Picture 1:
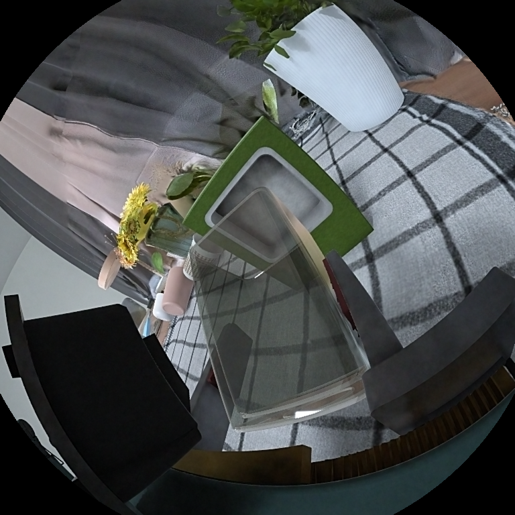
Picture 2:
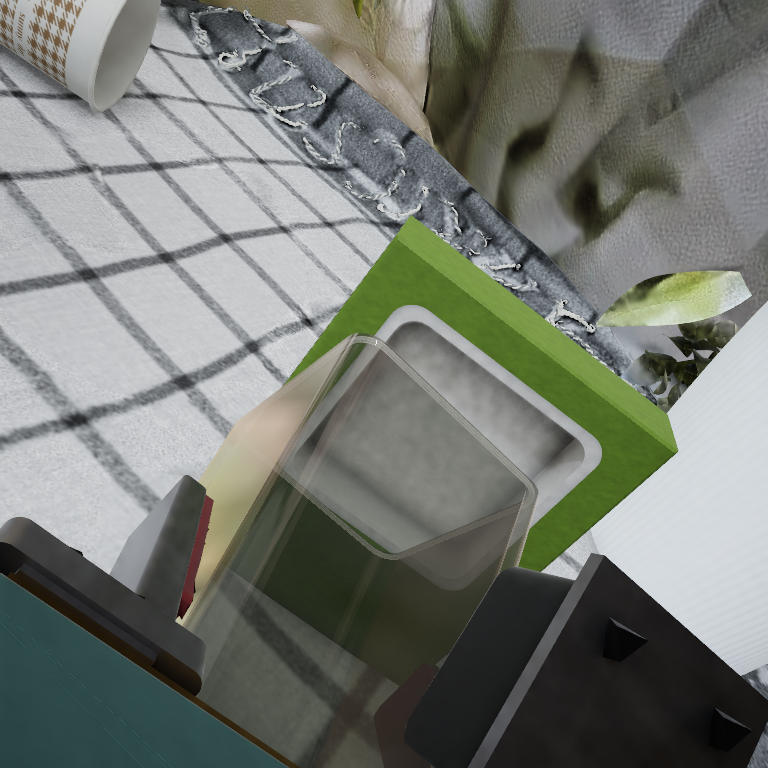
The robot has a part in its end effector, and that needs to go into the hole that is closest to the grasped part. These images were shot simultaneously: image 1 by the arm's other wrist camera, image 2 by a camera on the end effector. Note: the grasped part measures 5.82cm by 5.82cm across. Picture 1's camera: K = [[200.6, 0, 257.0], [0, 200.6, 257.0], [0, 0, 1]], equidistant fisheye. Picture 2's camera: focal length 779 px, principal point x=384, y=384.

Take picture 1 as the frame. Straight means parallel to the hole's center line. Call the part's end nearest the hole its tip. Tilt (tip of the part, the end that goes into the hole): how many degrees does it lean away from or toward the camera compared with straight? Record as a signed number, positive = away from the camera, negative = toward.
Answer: -11°

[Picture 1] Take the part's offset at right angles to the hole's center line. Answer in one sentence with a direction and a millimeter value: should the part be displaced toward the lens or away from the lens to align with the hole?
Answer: It should be displaced 8.9 mm toward the lens.

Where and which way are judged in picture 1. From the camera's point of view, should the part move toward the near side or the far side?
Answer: Toward the near side.

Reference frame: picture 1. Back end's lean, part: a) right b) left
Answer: a

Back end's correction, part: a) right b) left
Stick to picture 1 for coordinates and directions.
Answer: b
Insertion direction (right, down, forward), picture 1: [-0.03, -0.64, 0.77]
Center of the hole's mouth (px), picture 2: x=432, y=459
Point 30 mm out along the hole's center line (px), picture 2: x=415, y=524
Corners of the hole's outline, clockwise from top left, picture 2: x=409, y=311, x=595, y=452, x=452, y=585, x=285, y=466

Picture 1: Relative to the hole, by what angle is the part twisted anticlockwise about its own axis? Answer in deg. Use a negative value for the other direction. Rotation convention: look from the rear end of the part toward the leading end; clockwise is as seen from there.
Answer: -10

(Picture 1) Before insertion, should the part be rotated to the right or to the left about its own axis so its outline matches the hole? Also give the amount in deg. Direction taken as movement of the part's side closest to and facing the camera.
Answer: 10° left
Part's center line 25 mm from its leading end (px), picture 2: x=340, y=540
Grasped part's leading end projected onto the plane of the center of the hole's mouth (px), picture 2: x=393, y=422
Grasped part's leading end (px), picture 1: x=253, y=243
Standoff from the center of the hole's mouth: 19.7 mm
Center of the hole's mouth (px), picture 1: x=269, y=213

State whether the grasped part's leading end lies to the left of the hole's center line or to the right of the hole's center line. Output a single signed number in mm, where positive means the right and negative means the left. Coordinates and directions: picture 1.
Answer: -11.7

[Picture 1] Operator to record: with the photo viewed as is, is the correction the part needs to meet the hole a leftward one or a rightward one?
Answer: Rightward
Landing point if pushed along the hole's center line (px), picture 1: x=253, y=226
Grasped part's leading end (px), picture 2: x=378, y=460
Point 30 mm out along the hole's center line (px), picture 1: x=274, y=239
